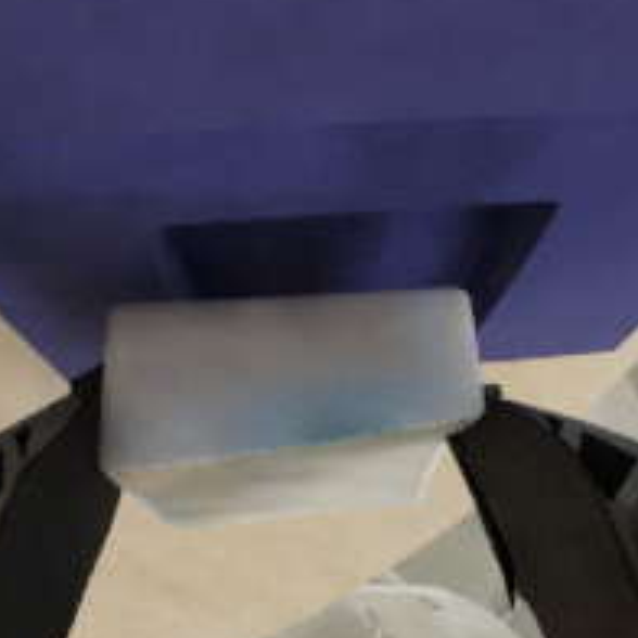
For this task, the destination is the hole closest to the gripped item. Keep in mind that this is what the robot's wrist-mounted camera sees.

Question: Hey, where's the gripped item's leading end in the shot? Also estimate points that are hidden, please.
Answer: [291, 368]
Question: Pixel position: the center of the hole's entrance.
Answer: [344, 298]
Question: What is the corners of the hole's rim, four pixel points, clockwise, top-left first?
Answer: [135, 222], [563, 200], [478, 344], [198, 360]
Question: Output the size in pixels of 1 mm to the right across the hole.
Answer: 6.4
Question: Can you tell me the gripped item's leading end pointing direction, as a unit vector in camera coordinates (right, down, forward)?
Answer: [-0.05, -0.85, 0.52]
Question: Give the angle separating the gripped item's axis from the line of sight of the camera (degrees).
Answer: 70
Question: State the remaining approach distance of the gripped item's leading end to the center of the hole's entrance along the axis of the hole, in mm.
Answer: 7.4 mm
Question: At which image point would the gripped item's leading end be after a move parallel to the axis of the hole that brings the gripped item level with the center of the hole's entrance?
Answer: [289, 326]
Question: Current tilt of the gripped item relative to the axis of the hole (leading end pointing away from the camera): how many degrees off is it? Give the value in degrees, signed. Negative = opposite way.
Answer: 6
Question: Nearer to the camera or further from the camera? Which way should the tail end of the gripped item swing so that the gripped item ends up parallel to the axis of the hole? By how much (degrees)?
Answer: 6° further
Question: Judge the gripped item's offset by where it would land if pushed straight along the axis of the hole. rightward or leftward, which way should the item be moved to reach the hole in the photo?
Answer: rightward
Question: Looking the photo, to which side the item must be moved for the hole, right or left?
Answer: Right
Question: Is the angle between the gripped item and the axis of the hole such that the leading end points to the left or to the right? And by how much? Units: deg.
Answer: 1° right
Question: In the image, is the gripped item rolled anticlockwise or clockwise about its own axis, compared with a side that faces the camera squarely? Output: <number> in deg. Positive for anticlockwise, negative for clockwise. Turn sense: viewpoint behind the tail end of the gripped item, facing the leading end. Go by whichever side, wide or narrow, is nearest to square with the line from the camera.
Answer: 1
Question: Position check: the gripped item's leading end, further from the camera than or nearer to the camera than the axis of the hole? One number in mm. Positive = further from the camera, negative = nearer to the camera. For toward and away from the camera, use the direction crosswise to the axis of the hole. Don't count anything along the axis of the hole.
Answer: 13.3
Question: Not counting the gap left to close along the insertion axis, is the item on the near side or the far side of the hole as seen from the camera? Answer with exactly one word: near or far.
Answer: far
